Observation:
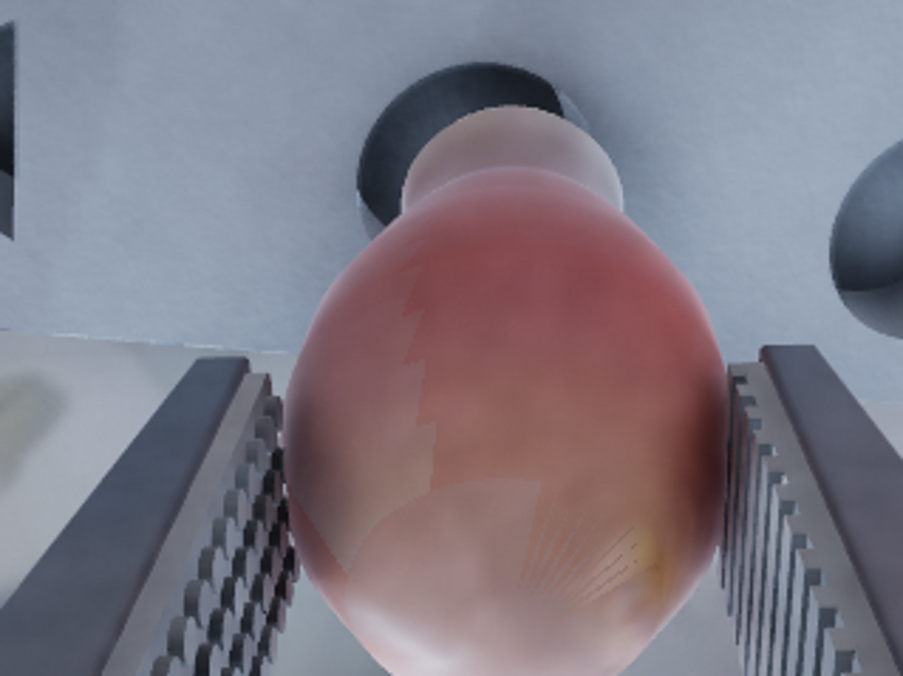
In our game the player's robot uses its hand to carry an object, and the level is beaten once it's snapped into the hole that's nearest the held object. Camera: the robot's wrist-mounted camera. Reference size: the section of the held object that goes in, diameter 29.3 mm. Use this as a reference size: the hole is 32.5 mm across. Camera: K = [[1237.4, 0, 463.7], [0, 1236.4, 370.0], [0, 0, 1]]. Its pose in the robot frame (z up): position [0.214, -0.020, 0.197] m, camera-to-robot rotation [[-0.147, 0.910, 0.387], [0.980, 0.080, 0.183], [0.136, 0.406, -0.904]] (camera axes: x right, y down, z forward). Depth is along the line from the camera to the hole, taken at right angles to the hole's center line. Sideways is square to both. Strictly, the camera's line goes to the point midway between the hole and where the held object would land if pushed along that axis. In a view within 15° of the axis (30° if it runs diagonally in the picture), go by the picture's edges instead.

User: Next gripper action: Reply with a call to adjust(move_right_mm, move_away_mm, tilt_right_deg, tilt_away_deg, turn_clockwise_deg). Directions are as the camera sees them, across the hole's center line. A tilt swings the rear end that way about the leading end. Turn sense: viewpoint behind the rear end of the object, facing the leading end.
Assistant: adjust(-2.6, -1.7, 14, -4, 0)
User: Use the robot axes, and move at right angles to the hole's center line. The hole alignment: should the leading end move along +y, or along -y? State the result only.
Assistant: -y
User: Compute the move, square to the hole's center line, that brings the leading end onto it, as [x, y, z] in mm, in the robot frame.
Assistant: [0.3, -3.1, 0.0]
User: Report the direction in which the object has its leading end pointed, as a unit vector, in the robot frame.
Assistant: [-0.20, 0.14, -0.97]
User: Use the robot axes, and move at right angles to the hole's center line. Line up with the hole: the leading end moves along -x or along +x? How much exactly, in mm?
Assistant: +x, 0.3 mm
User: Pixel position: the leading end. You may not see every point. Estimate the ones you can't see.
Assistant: (512, 201)
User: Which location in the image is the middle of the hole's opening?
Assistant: (479, 185)
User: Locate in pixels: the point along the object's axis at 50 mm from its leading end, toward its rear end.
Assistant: (509, 442)
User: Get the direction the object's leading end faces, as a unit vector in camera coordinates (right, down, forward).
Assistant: [0.04, -0.57, 0.82]
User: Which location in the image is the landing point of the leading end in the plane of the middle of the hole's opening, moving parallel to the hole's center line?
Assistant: (502, 185)
